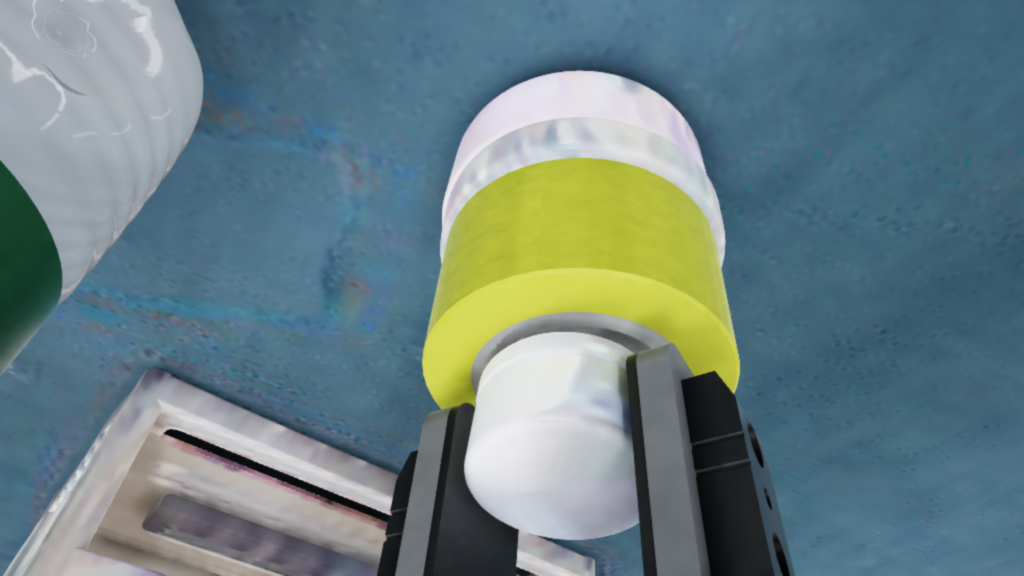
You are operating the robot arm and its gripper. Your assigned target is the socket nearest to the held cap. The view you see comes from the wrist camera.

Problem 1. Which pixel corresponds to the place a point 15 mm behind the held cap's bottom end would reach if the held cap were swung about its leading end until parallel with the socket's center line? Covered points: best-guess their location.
(566, 471)
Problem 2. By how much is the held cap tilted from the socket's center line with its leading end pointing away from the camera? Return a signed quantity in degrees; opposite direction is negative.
+6
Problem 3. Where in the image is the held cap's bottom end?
(567, 392)
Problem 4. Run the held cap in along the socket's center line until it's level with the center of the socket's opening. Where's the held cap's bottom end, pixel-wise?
(568, 368)
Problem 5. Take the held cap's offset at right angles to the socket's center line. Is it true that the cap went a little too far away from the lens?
No
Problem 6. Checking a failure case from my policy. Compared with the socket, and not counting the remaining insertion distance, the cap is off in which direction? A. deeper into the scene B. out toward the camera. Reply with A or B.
B
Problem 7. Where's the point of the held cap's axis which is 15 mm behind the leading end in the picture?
(563, 466)
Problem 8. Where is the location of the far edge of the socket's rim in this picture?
(576, 432)
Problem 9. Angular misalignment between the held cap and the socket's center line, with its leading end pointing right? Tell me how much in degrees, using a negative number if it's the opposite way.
+1
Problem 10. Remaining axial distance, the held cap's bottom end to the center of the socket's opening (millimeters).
5.4 mm
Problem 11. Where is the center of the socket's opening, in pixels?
(577, 383)
